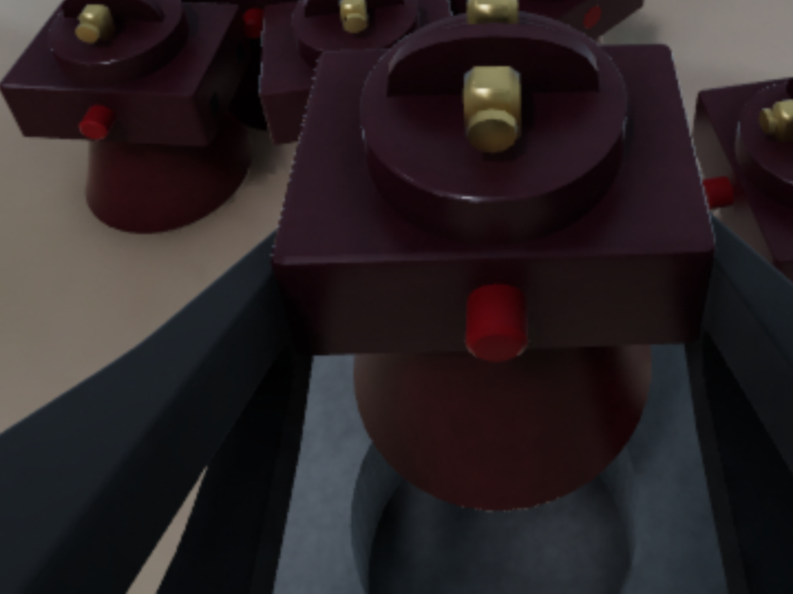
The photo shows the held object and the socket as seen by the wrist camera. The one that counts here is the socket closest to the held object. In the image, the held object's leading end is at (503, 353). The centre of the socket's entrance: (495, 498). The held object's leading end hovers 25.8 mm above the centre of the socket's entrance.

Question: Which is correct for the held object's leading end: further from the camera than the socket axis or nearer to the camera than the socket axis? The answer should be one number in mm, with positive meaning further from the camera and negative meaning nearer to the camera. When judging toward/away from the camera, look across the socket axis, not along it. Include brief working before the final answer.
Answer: Lower end at (503, 353), socket at (495, 498)
Gap along the axis ≈ 25.8 mm
Pushed straight in, it lands at (507, 435)
Its miss has a component of 61.8 px further from the camera
Scale that way ≈ 6.44 px/mm
Offset = 61.8 / 6.44 = 9.6 mm
=> +9.6

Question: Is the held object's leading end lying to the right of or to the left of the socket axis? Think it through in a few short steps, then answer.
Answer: Lower end at (503, 353), socket at (495, 498)
Gap along the axis ≈ 25.8 mm
Pushed straight in, it lands at (507, 435)
Its miss has a component of 14.9 px to the right
Scale that way ≈ 6.16 px/mm
Offset = 14.9 / 6.16 = 2.4 mm
=> Right

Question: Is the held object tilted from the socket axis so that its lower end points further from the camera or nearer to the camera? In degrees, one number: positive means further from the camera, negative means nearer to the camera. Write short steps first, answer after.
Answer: If it were straight, the held object would be seen about 29° from end-on
It's seen about 30° from end-on
Its back end leans 30 - 29 = 1° further from the camera, so its lower end points nearer to the camera
=> -1

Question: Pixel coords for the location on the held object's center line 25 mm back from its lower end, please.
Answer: (499, 250)

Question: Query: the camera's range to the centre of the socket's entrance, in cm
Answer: 16.7 cm

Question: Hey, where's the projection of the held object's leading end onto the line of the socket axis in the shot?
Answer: (490, 419)

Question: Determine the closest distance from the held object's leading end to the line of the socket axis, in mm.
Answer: 9.9

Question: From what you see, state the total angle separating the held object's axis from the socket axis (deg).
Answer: 1
